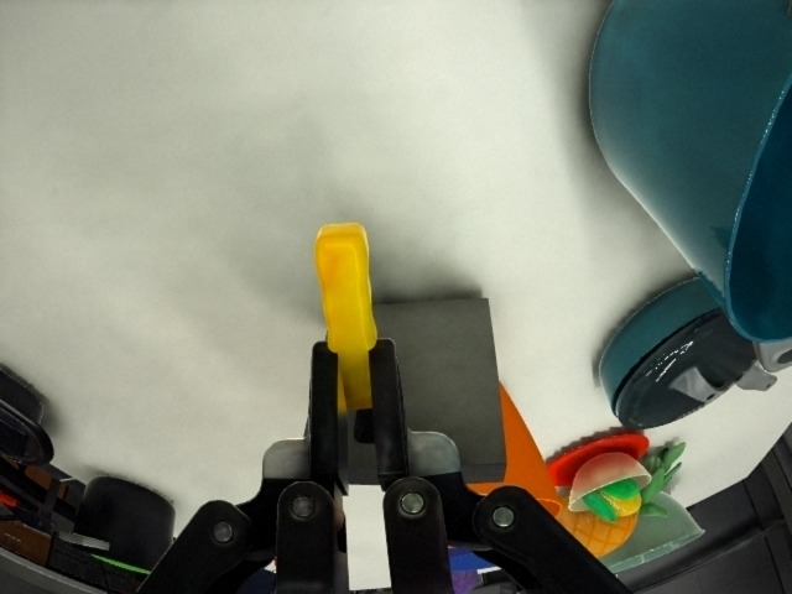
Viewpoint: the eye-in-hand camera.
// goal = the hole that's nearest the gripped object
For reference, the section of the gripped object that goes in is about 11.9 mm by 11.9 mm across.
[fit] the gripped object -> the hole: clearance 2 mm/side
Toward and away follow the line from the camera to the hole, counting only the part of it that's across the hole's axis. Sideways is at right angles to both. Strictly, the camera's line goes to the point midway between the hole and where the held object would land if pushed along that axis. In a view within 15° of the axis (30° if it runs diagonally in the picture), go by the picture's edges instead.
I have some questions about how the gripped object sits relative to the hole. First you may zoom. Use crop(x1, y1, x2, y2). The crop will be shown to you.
crop(240, 240, 490, 490)
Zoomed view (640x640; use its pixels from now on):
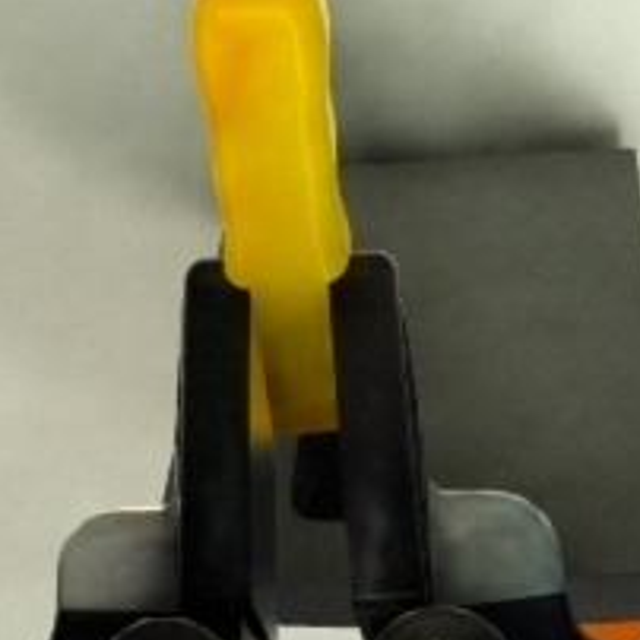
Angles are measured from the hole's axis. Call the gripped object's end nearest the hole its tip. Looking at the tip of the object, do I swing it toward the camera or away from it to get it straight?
Away
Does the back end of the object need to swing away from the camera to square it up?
No
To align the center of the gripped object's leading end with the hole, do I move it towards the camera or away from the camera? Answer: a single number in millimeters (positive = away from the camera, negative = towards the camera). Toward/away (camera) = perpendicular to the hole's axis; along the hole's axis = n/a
2.4
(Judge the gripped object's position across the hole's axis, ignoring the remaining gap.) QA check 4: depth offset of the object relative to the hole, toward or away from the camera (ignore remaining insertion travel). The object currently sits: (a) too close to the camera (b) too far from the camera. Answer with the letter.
a
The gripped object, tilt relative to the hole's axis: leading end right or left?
left
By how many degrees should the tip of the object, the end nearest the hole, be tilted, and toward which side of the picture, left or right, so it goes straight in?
10° to the right
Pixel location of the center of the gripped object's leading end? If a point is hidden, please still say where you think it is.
(309, 407)
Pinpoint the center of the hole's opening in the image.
(351, 468)
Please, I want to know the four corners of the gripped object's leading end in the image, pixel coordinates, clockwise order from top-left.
(265, 378), (354, 373), (356, 437), (261, 442)
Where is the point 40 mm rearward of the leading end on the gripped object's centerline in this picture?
(270, 102)
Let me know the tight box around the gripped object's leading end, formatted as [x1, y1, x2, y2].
[261, 373, 356, 442]
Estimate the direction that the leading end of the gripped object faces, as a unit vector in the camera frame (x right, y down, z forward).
[0.04, 0.87, 0.50]
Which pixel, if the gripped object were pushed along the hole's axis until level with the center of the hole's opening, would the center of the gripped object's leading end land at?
(342, 488)
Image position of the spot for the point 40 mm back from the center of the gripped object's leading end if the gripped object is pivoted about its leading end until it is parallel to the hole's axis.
(214, 161)
